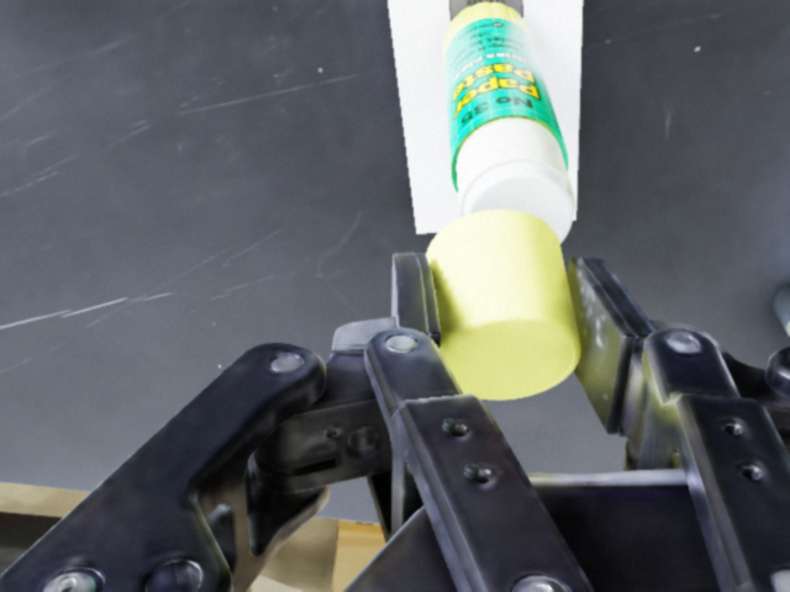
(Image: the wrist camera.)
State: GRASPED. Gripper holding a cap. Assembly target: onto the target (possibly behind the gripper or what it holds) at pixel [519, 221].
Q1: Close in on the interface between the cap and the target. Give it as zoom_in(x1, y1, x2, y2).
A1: zoom_in(360, 110, 670, 420)
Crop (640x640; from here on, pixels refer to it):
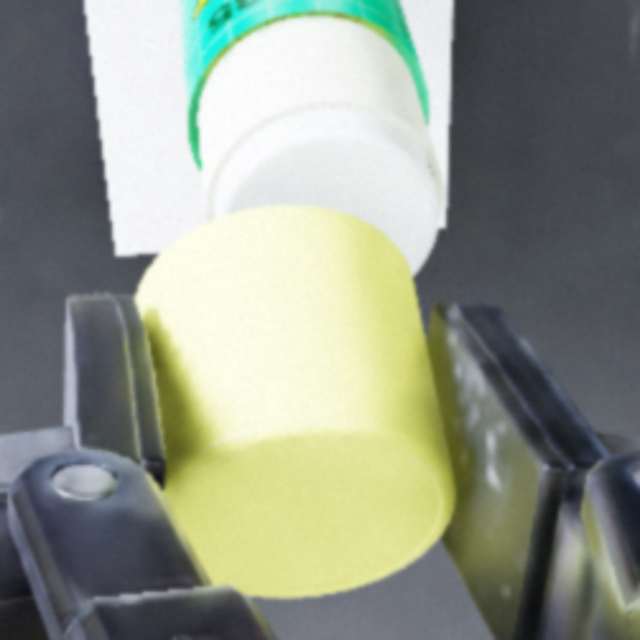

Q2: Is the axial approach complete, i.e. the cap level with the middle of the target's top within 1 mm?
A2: no

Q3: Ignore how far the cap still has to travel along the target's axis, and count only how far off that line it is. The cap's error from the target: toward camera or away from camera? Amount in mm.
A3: Away from camera, 3.0 mm.

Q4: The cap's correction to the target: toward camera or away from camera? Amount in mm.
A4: Toward camera, 3.0 mm.
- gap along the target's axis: 8.2 mm

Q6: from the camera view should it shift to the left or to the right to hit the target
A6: to the right

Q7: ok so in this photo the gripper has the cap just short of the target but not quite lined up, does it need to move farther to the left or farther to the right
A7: farther to the right
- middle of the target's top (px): (328, 229)
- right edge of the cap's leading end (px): (412, 281)
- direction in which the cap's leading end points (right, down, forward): [-0.02, -0.77, 0.64]
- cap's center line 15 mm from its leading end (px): (287, 410)
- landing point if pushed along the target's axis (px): (267, 262)

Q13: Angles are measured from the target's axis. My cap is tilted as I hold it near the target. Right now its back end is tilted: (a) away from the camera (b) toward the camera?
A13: a

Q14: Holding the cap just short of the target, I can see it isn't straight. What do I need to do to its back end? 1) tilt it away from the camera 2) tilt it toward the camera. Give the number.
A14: 2
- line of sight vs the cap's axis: 48°
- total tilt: 12°
